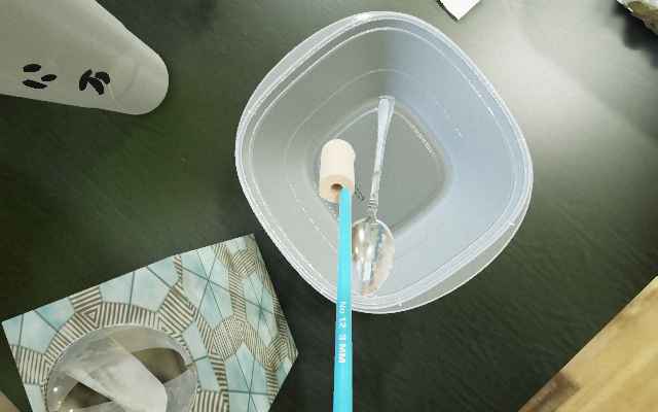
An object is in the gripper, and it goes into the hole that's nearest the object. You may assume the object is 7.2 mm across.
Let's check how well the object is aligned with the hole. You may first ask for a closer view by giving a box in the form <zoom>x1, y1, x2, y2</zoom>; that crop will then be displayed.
<zoom>300, 140, 410, 250</zoom>
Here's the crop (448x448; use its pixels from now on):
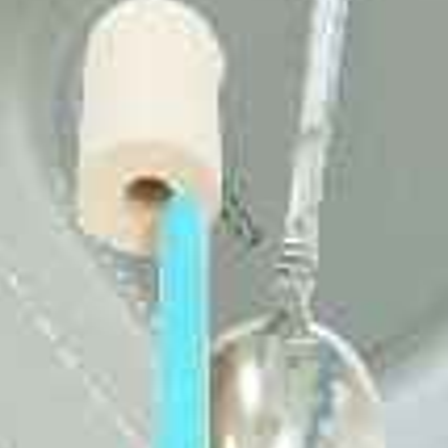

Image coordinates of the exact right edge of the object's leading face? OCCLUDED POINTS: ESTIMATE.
(206,209)

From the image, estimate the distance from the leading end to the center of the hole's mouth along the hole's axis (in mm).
2.2

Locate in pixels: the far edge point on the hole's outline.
(148,220)

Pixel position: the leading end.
(184,209)

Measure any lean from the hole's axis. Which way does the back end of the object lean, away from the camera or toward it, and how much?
Away from the camera, 2 degrees.

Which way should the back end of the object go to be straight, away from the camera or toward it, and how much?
Toward the camera, 2 degrees.

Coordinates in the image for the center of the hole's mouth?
(148,198)

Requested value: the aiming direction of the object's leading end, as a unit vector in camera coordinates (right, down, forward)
[0.04, -0.65, 0.76]

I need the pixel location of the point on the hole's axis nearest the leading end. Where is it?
(148,206)

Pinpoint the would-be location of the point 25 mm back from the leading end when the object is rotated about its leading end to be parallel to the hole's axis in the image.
(185,310)

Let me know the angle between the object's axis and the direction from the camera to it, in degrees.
38

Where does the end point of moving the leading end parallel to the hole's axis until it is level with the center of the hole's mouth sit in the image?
(183,201)
